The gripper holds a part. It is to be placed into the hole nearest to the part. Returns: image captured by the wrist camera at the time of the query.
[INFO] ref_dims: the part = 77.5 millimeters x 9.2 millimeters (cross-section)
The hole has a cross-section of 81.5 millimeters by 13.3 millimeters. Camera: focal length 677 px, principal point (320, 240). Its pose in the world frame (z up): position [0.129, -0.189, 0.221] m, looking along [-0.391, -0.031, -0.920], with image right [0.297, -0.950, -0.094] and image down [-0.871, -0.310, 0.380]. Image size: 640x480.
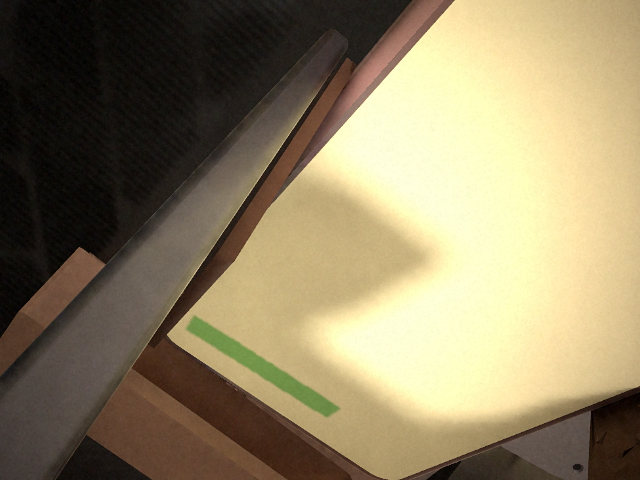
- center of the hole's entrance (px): (232, 413)
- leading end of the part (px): (274, 399)
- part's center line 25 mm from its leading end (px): (324, 365)
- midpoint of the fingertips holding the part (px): (490, 246)
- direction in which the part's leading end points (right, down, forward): [-0.52, 0.48, 0.71]
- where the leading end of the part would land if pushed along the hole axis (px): (253, 414)
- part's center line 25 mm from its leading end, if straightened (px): (332, 357)
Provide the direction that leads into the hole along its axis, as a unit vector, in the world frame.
[-0.88, 0.38, -0.29]
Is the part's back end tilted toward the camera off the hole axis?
yes
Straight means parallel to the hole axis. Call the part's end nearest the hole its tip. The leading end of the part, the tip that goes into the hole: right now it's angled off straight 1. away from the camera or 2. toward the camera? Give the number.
1
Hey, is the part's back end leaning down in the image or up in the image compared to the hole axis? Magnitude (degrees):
down, 1 deg
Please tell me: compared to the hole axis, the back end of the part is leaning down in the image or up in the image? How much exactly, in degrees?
down, 1 deg
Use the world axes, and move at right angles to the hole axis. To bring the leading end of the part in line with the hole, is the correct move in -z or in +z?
+z
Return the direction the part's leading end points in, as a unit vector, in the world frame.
[-0.85, 0.32, -0.42]
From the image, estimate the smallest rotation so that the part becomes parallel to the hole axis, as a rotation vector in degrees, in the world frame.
[4, 7, -2]
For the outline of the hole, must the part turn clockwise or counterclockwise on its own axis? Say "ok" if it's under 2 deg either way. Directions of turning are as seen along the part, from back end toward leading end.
ok
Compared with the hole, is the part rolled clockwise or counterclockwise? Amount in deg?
counterclockwise, 1 deg
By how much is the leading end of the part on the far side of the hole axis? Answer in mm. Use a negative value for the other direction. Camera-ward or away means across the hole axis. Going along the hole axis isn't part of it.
5
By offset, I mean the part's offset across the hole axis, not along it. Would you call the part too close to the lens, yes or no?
No
